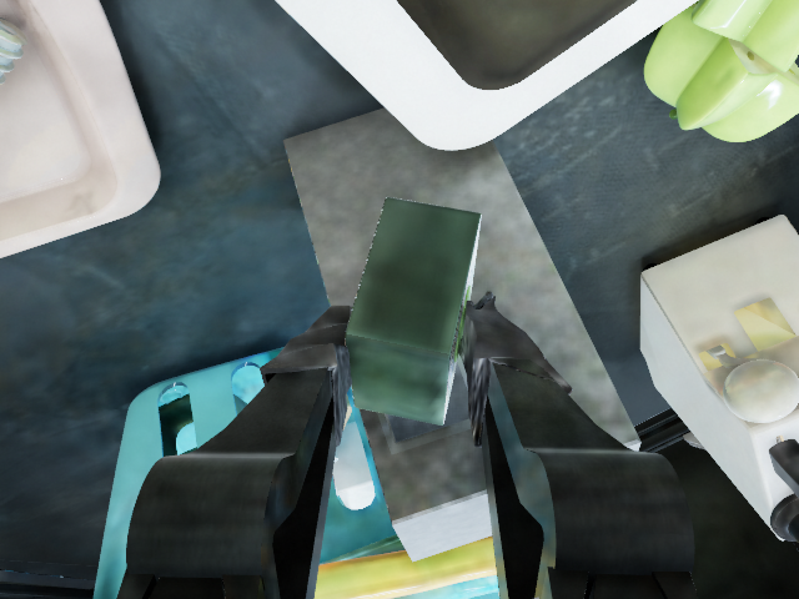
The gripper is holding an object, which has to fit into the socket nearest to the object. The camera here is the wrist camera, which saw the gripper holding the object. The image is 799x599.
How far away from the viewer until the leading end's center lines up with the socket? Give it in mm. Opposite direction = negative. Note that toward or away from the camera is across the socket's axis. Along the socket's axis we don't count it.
-0.2

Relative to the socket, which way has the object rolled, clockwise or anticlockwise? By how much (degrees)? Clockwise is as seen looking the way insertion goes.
Clockwise, 29.1°

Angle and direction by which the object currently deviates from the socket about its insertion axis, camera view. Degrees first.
29.1° clockwise

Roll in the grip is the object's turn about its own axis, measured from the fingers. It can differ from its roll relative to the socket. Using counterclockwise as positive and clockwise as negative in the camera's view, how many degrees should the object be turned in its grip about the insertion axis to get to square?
+11.9°

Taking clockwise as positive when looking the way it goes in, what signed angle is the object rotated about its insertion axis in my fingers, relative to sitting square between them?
11.9°

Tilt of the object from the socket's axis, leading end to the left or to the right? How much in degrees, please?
Left, 7.4°

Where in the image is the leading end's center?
(415, 351)

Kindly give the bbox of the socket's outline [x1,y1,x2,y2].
[354, 288, 484, 443]

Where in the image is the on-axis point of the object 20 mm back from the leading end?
(415, 311)

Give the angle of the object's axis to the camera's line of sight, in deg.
27.3°

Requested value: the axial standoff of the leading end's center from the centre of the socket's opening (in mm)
5.3 mm

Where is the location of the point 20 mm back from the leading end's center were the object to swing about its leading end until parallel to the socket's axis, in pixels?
(404, 311)

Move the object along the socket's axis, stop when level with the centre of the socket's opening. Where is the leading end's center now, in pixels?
(417, 360)
